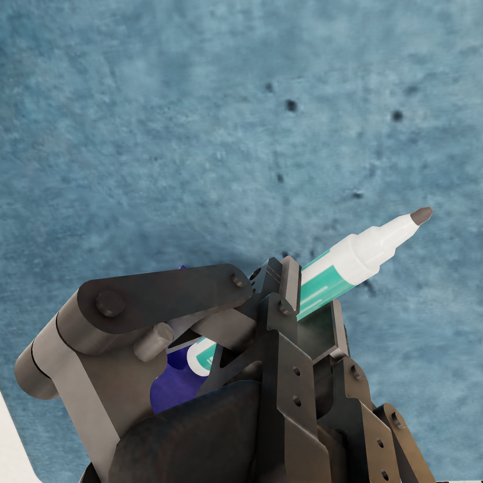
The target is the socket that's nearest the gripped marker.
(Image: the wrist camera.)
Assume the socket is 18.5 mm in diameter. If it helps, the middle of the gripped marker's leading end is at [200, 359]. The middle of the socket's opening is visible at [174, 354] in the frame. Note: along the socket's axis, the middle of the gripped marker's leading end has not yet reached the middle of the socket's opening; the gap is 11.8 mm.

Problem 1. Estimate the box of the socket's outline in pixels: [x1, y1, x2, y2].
[160, 339, 188, 369]
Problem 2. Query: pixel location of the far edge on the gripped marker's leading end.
[210, 351]
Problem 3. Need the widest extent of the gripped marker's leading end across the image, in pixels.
34 px
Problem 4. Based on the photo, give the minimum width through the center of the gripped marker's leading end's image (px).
26 px
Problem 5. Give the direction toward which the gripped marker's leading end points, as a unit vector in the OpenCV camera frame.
[-0.63, 0.54, 0.57]
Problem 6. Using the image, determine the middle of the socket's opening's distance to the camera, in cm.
22.5 cm
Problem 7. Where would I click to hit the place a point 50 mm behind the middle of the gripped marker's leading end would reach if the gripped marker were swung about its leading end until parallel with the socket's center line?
[270, 300]
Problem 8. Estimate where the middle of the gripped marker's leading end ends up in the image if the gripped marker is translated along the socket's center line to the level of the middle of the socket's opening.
[185, 372]
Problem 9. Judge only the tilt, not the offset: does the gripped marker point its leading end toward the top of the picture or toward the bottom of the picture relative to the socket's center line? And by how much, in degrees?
Up, 5 degrees
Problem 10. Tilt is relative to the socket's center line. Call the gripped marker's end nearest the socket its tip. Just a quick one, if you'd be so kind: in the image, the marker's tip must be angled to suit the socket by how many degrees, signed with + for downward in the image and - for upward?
+5°
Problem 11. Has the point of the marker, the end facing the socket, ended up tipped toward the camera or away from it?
Away from it
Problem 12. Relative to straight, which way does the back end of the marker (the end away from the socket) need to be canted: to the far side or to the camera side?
Far side
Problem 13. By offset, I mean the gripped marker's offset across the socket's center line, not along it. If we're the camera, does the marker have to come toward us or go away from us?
away from us
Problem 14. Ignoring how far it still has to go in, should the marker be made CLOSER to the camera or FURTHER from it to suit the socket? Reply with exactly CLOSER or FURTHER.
FURTHER
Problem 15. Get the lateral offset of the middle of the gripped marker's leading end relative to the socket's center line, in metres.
0.0112 m
